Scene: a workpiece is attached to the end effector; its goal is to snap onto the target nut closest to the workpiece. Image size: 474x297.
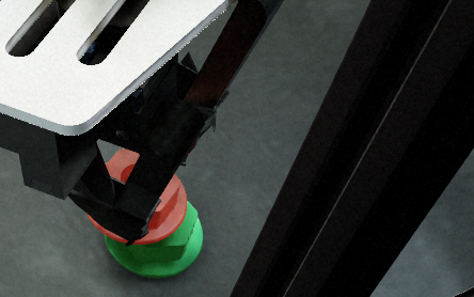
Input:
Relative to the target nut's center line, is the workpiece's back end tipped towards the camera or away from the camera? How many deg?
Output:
Away, 1°

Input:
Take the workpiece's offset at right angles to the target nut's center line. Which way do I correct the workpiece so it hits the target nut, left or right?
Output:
right

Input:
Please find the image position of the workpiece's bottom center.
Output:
(135, 201)

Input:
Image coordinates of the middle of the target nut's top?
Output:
(159, 215)

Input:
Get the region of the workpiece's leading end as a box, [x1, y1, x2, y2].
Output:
[83, 159, 186, 246]

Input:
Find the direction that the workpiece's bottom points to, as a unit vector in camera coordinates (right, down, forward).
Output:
[-0.16, 0.59, 0.79]

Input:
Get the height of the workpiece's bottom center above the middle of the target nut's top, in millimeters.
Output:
3 mm

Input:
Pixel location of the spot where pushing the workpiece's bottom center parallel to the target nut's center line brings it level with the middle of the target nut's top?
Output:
(133, 207)

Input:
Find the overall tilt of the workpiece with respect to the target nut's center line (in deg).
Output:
3°
